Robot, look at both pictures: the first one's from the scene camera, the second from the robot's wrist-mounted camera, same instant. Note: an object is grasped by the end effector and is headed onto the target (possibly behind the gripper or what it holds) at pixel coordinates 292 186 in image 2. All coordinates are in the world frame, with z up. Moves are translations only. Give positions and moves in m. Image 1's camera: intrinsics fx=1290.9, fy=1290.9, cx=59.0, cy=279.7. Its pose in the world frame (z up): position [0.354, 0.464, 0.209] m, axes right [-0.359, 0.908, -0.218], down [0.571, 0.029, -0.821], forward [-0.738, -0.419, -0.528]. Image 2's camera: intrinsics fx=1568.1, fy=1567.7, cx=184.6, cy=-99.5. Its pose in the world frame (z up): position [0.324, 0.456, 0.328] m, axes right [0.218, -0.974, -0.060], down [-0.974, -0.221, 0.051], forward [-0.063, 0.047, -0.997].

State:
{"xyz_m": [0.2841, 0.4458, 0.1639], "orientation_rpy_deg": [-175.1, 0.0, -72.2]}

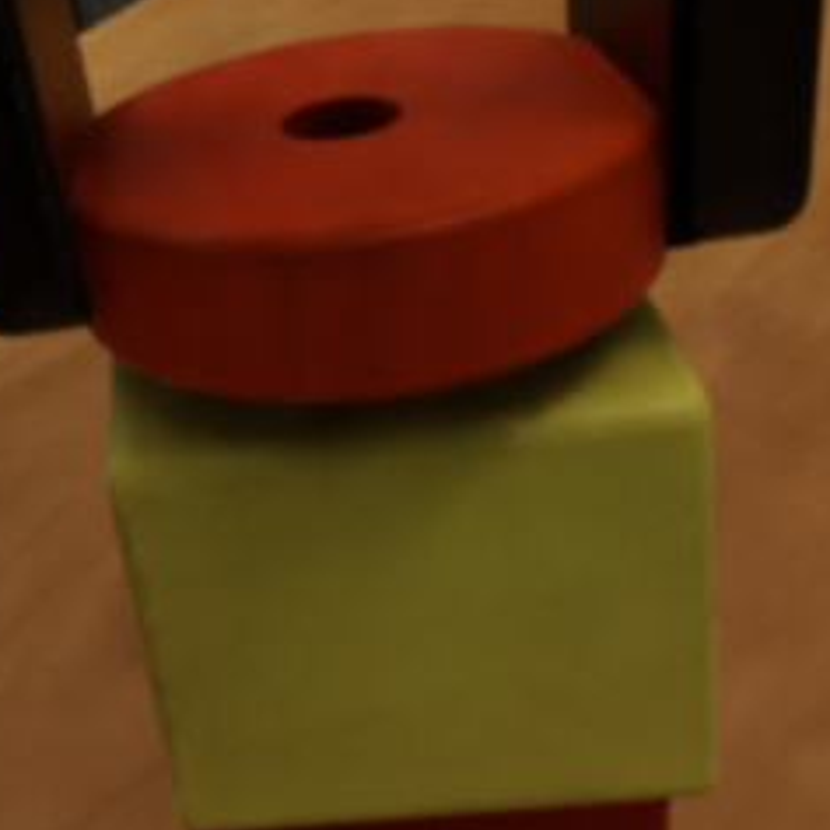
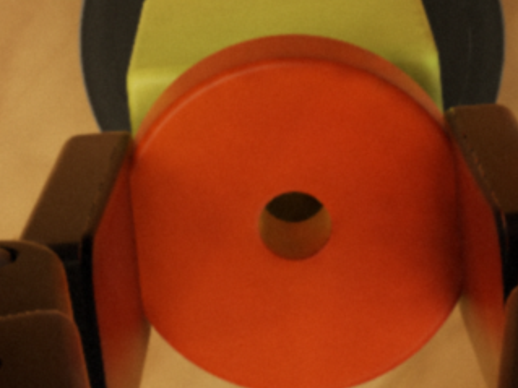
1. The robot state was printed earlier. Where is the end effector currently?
[0.2841, 0.4458, 0.1639]
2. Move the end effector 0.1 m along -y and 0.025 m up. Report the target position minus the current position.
[0.0000, -0.1000, 0.0250]
